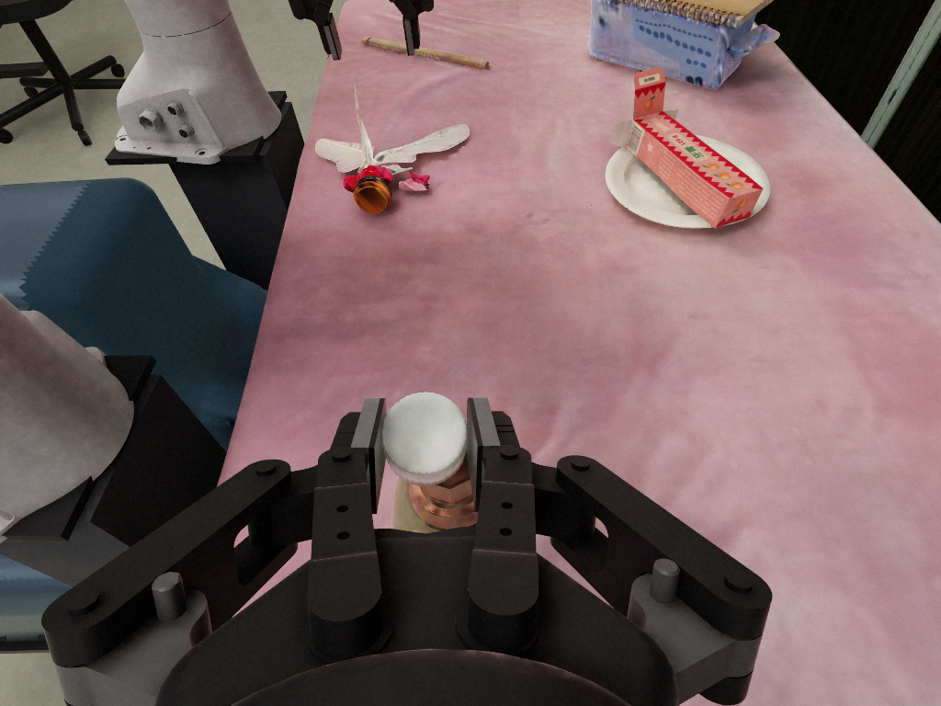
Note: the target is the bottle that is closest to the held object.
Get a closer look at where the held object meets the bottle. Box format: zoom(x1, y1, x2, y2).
zoom(340, 370, 520, 550)
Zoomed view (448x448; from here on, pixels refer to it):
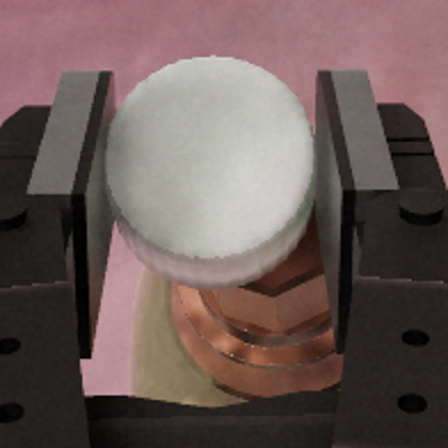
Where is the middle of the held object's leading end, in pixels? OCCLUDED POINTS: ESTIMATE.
(213, 188)
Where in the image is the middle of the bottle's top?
(270, 221)
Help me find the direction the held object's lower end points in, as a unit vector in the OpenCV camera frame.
[-0.05, 0.43, 0.90]
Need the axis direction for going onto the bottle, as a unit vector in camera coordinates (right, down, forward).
[0.05, 0.62, 0.79]
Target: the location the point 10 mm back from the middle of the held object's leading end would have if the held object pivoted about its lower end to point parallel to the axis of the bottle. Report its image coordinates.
(204, 152)
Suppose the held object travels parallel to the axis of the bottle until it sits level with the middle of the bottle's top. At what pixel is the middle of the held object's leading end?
(222, 224)
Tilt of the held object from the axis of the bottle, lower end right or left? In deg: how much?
2.6 degrees left
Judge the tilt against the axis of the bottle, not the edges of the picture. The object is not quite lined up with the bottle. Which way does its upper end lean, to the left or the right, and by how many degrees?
To the right, 2.6°
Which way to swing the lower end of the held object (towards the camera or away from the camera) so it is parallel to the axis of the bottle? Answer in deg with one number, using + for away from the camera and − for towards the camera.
-13.8
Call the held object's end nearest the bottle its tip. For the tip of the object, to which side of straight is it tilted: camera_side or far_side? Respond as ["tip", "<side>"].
["tip", "far_side"]
